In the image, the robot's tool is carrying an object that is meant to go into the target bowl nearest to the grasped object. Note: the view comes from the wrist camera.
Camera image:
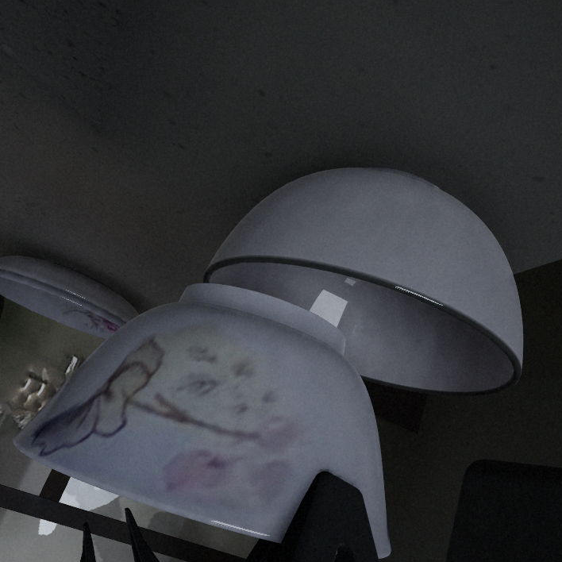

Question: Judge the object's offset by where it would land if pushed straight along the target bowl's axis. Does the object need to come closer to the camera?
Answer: No.

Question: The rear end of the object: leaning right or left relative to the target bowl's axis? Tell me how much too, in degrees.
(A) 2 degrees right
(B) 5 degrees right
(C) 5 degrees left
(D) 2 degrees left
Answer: A

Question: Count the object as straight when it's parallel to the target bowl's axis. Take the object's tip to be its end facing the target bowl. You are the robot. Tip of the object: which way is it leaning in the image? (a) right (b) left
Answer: b
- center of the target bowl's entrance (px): (351, 340)
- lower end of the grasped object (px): (265, 317)
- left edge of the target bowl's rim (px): (207, 289)
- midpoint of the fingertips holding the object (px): (332, 479)
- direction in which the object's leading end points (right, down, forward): [0.28, -0.91, 0.30]
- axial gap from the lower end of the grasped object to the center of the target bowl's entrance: 3.0 mm
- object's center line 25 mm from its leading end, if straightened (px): (239, 385)
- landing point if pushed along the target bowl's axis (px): (268, 309)
